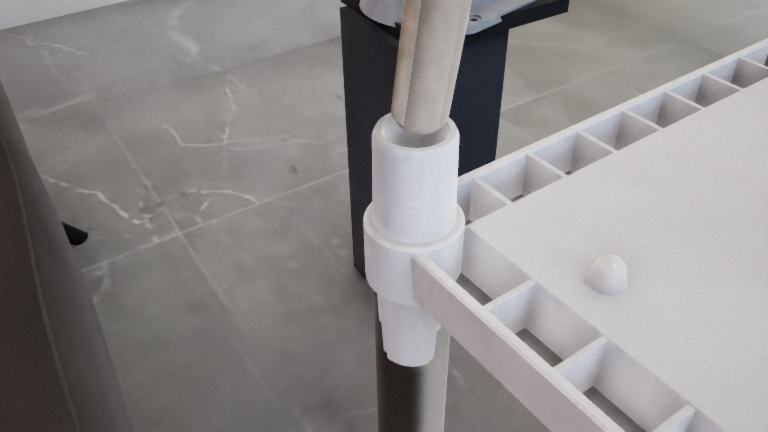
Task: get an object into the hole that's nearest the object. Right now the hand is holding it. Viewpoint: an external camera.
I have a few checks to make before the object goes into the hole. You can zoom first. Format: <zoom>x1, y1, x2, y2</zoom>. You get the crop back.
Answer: <zoom>290, 0, 490, 200</zoom>
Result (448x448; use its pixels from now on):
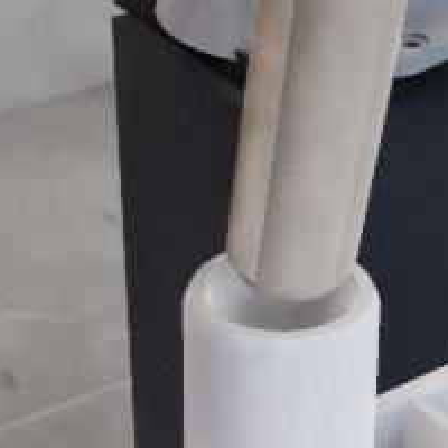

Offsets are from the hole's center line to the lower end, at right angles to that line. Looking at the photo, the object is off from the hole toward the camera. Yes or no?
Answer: Yes

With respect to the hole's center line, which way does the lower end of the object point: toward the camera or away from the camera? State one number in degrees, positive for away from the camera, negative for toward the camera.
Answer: 1

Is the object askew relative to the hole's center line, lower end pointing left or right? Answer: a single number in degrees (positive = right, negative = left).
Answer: -6
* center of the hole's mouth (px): [281, 288]
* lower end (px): [284, 273]
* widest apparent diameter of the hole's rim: 150 px
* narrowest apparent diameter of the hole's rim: 77 px
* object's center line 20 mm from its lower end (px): [311, 90]
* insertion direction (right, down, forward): [0.01, 0.78, 0.63]
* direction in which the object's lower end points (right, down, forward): [-0.09, 0.76, 0.65]
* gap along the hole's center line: 2.2 mm
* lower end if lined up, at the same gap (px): [281, 269]
